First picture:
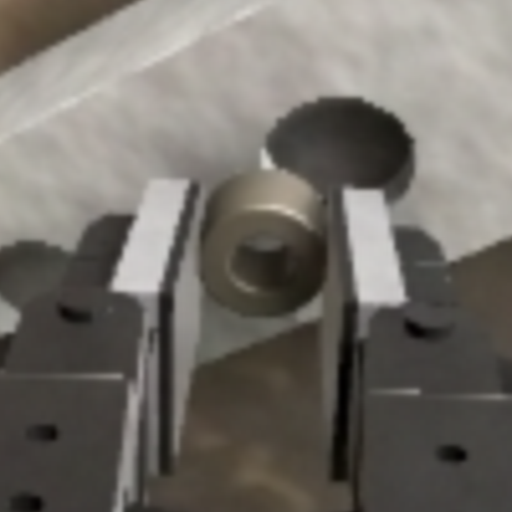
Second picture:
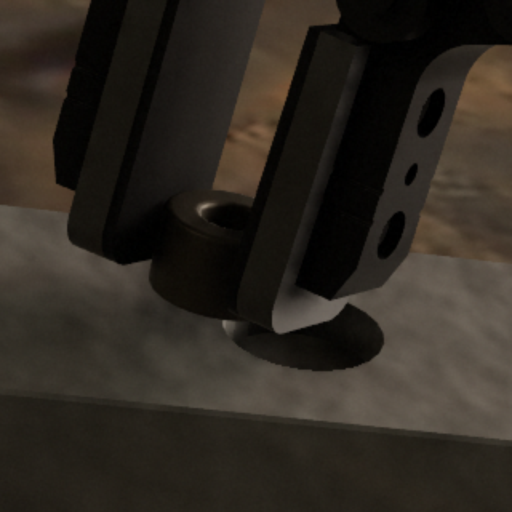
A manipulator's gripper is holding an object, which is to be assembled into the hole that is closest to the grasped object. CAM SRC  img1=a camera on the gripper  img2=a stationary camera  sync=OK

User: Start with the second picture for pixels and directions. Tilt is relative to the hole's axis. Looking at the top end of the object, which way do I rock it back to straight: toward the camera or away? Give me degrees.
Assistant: Toward the camera, 5°
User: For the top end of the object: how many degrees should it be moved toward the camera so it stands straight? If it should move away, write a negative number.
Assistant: +5°
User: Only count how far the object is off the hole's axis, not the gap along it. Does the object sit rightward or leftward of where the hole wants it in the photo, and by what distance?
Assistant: Leftward, 12 mm
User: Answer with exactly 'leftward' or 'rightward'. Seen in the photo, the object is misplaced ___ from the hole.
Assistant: leftward
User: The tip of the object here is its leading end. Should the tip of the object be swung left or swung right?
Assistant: It should be swung right.
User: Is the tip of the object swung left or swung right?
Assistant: It's swung left.
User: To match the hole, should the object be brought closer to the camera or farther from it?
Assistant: Farther
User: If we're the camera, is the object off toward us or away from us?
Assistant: toward us
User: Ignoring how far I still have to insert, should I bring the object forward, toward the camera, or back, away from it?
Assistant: I should bring it back.
